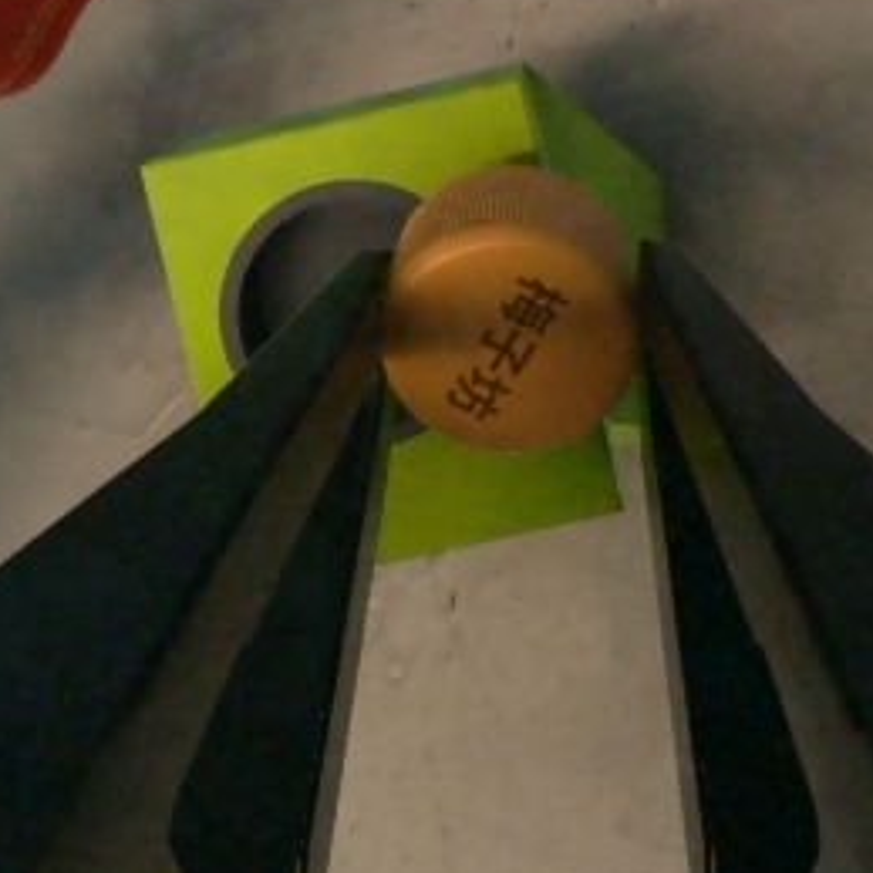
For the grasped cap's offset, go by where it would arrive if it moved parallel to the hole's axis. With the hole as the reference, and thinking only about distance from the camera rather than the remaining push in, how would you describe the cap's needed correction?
Further from the camera
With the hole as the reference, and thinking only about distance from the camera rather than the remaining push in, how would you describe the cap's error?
Closer to the camera than the target
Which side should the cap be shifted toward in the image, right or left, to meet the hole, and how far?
Left, 18 mm
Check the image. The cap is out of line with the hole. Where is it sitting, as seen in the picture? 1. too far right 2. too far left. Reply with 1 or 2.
1
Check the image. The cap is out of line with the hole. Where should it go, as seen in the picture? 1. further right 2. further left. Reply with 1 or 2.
2
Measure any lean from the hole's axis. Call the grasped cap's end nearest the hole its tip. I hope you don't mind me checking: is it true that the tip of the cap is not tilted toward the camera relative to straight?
No
